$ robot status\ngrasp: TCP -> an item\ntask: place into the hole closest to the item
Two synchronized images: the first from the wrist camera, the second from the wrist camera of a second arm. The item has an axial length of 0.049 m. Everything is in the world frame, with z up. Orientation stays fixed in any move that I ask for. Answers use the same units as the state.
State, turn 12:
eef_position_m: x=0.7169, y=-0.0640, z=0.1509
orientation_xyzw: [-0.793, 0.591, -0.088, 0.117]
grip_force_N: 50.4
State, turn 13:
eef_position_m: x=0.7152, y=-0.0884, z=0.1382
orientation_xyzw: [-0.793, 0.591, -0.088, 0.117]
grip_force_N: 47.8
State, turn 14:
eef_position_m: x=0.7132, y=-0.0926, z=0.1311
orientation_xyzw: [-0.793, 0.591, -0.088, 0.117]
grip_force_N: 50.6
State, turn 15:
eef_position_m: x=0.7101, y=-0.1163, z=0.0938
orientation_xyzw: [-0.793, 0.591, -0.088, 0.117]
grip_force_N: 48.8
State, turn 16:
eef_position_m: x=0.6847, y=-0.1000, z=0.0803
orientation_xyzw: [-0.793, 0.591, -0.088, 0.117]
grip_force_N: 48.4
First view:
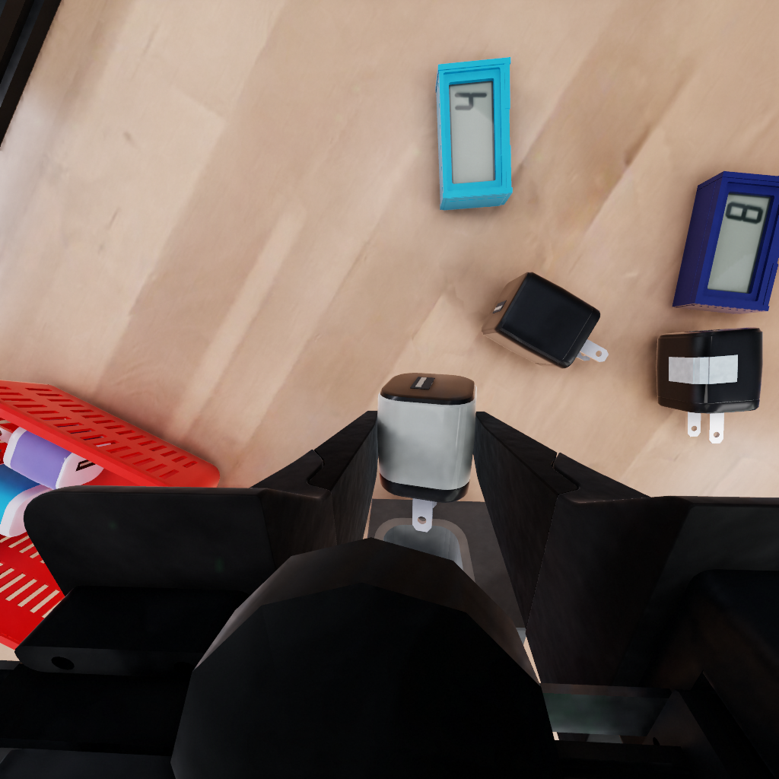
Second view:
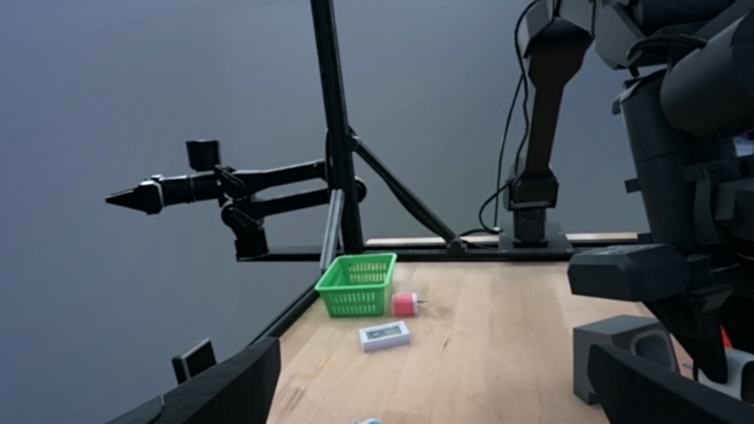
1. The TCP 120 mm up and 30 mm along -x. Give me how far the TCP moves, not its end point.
x=-0.0300, y=0.0000, z=0.1200
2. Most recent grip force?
48.4 N
